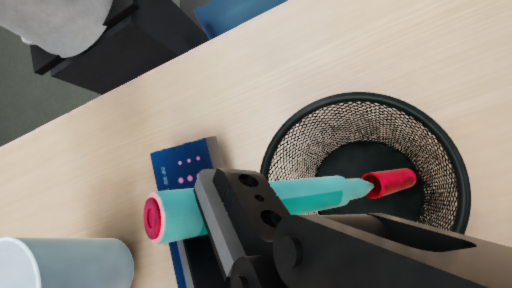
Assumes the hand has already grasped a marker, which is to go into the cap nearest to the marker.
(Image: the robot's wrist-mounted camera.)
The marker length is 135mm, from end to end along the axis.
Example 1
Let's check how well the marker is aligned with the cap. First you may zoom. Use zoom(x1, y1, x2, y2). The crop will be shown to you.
zoom(310, 130, 410, 230)
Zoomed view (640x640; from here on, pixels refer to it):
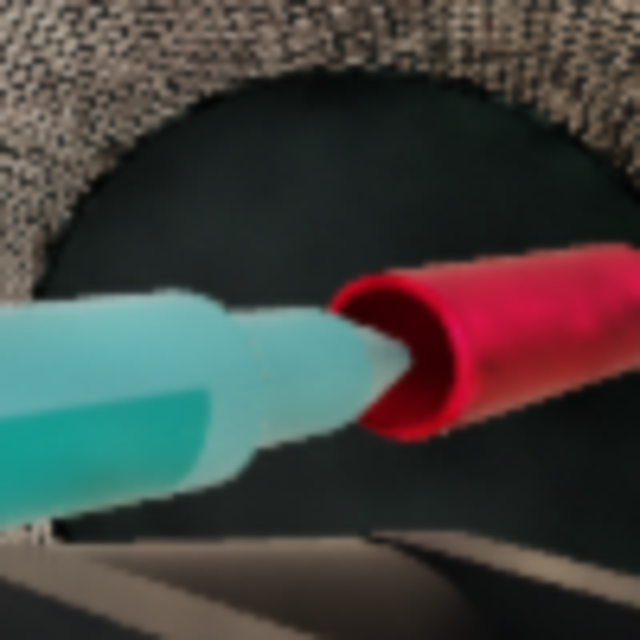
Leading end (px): (396, 357)
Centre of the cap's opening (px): (389, 357)
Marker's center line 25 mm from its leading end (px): (251, 378)
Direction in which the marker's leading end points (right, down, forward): [0.76, 0.02, 0.65]
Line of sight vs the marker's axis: 28 degrees
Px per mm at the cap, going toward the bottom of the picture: 10.4
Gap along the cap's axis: 0.60 cm
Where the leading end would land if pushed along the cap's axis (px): (433, 349)
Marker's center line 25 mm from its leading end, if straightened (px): (227, 396)
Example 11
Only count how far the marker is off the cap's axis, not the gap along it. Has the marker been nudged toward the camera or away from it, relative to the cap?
Toward it
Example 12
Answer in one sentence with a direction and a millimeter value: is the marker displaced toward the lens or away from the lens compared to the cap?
It is displaced 4.9 mm toward the lens.
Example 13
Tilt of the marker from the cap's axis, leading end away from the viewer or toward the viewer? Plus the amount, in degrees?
7 degrees away
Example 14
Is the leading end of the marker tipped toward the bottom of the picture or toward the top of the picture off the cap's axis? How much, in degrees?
2 degrees down
